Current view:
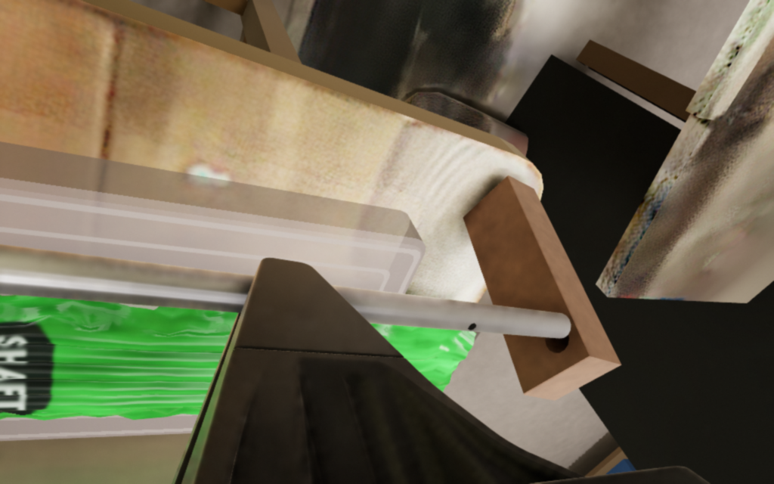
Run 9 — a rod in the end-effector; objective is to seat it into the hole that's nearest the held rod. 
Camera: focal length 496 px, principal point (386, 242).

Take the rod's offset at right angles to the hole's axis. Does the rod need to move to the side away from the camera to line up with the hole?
Yes
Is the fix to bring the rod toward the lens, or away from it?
Away from the lens, 6.1 mm.
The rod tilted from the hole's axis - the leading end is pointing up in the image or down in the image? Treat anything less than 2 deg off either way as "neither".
up
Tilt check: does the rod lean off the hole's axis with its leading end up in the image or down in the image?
up
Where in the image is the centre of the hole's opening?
(556, 339)
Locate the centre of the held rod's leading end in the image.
(562, 325)
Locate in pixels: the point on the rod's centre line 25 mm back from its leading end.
(506, 320)
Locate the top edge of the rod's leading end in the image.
(564, 313)
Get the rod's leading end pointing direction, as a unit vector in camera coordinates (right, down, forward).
[0.83, 0.16, 0.54]
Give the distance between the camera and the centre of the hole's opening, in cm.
17.5 cm
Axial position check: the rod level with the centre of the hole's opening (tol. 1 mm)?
no
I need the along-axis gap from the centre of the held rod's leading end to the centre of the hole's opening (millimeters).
7.2 mm
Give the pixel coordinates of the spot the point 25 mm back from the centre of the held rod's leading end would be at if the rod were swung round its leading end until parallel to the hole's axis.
(508, 309)
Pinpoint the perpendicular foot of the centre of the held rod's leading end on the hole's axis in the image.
(542, 335)
